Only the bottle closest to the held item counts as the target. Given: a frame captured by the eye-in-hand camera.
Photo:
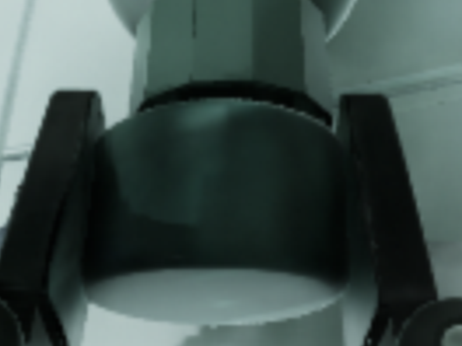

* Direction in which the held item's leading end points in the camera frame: [0.06, -0.79, 0.62]

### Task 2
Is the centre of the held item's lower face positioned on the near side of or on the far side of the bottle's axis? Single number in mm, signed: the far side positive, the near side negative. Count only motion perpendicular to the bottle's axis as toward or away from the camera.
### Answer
-2

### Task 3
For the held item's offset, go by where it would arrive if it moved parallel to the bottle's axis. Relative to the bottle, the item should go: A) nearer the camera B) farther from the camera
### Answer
B
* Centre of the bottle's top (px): x=230, y=134
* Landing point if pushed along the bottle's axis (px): x=220, y=127
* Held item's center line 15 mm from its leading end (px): x=217, y=245

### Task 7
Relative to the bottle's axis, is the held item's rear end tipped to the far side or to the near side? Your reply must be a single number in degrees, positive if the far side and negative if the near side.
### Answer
-1
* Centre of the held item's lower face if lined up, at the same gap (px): x=230, y=159
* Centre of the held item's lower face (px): x=219, y=152
